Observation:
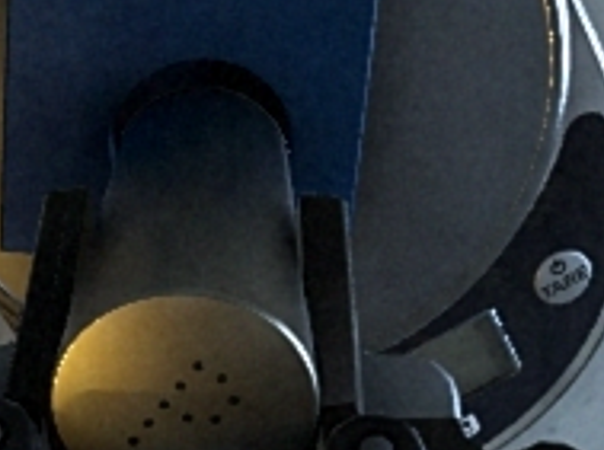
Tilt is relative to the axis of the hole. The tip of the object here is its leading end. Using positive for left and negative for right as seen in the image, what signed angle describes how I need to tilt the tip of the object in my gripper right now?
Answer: 3°

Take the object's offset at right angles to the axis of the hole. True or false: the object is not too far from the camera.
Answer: False
